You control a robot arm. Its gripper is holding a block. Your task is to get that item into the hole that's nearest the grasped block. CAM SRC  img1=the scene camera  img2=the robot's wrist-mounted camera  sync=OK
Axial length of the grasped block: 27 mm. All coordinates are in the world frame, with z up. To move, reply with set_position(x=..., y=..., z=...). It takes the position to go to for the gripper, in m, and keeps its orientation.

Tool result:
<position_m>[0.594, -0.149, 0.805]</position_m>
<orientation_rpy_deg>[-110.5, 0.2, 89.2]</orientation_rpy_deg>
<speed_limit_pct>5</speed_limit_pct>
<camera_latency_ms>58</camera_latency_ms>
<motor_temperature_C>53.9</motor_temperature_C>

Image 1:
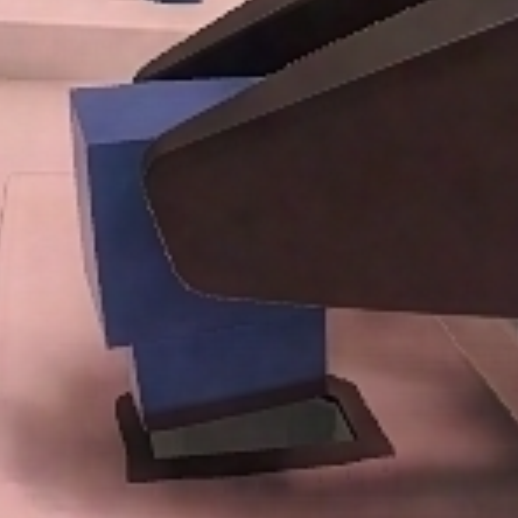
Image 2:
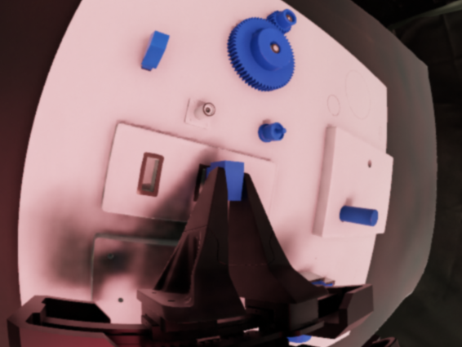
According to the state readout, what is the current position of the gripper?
[0.594, -0.149, 0.805]
